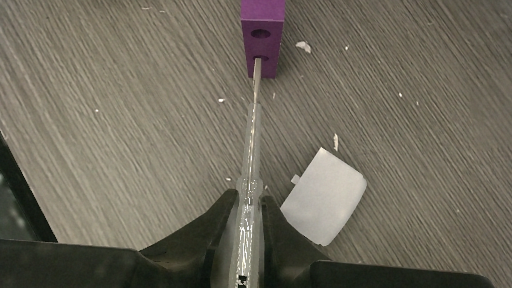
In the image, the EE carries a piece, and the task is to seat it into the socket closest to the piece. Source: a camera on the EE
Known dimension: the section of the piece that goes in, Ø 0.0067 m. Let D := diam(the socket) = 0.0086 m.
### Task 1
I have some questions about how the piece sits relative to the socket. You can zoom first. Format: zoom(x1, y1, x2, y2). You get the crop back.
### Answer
zoom(200, 10, 300, 110)
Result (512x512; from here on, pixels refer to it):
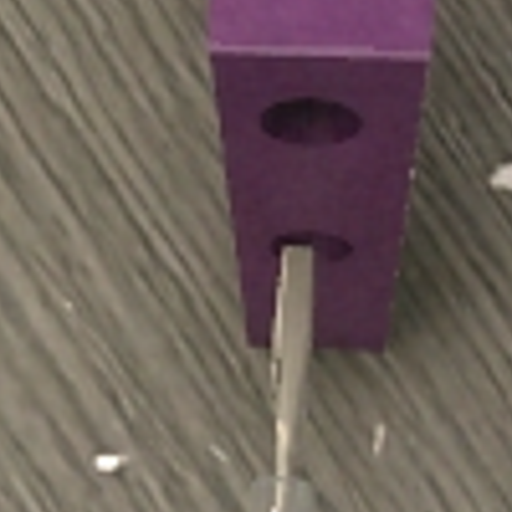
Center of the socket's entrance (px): [310, 248]
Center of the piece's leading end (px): [299, 248]
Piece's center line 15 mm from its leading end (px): [288, 400]
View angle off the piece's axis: 70°
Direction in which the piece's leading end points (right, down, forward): [0.07, -1.00, 0.07]
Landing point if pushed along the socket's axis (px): [300, 222]

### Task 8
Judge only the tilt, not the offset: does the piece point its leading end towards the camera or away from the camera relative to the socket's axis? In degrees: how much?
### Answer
1° towards

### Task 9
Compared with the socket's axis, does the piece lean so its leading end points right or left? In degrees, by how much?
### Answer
1° right

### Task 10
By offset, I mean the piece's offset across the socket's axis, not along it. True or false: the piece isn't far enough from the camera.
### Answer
True
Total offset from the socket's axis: 7 mm
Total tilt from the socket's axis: 2°
